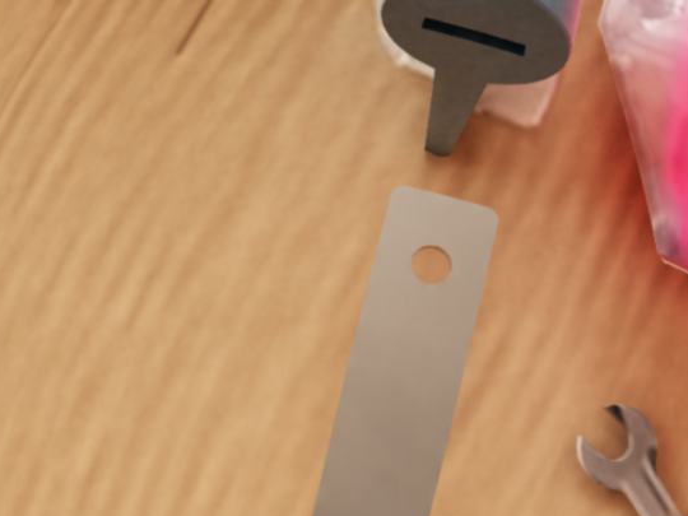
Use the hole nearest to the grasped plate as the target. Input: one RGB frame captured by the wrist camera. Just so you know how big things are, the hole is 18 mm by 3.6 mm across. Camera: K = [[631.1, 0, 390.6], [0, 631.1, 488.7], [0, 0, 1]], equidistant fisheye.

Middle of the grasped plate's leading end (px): x=447, y=198
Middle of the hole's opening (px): x=474, y=36
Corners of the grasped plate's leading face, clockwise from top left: x=394, y=182, x=500, y=210, x=497, y=214, x=394, y=186
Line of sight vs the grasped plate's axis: 67°
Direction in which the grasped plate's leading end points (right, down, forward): [0.23, -0.97, -0.07]
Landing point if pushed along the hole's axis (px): x=494, y=24
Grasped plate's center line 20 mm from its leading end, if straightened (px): x=413, y=325
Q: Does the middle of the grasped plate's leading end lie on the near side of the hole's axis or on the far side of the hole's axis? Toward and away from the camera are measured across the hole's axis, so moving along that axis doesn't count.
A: Near side
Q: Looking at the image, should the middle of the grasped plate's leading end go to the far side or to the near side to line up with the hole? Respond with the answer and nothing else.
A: Far side
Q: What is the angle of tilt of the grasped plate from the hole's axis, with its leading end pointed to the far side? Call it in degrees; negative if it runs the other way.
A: 4
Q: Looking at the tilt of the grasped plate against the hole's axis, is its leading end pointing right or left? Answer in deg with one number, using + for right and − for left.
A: -1
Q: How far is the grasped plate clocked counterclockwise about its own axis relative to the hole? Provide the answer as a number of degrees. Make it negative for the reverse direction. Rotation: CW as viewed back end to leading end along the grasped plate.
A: 0
